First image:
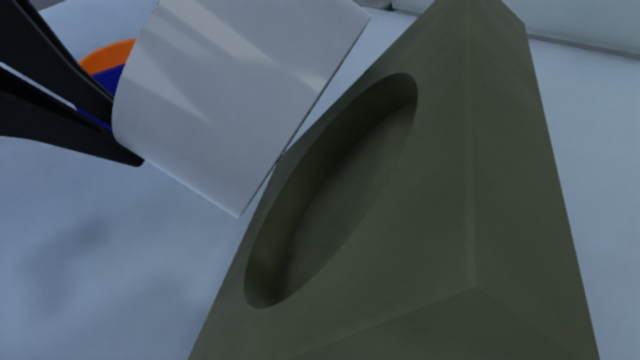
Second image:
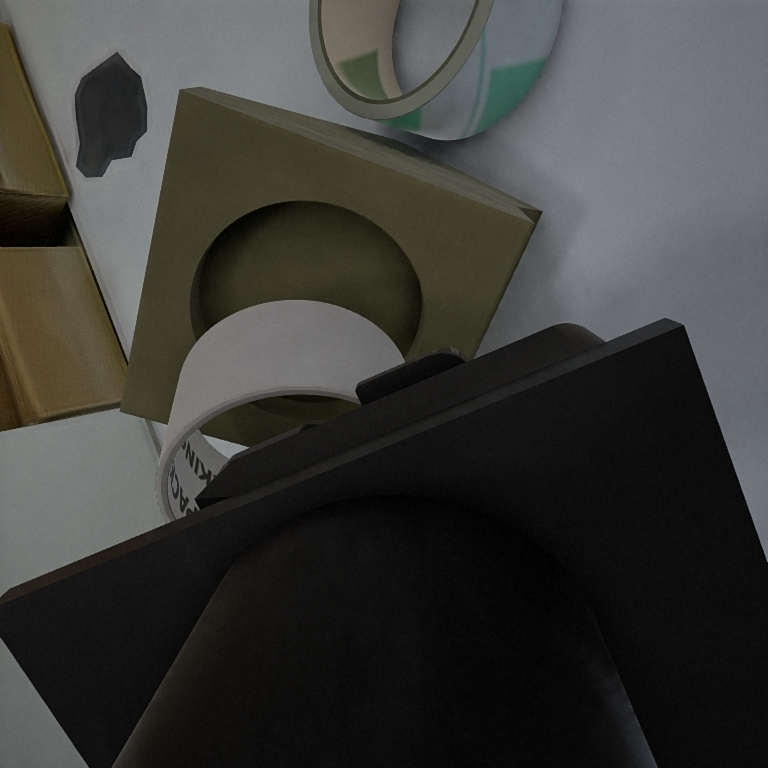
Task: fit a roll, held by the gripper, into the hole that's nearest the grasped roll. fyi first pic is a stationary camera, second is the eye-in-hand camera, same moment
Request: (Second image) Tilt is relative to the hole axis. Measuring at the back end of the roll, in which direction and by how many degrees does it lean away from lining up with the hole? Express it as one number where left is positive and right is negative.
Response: -7°
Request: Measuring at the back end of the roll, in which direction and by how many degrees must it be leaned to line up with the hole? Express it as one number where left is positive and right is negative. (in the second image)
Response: +7°
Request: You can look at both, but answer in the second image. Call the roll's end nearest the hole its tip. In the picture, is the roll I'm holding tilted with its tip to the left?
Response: Yes
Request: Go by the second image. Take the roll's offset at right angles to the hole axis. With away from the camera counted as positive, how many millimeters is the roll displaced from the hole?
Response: 26.8 mm
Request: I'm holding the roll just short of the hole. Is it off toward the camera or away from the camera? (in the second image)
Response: It's off away from the camera.
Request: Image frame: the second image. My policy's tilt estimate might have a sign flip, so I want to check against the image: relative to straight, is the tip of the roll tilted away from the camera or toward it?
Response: The tip is tilted toward the camera.
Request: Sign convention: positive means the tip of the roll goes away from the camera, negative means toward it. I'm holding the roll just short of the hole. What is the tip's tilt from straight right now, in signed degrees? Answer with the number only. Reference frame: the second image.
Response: -7
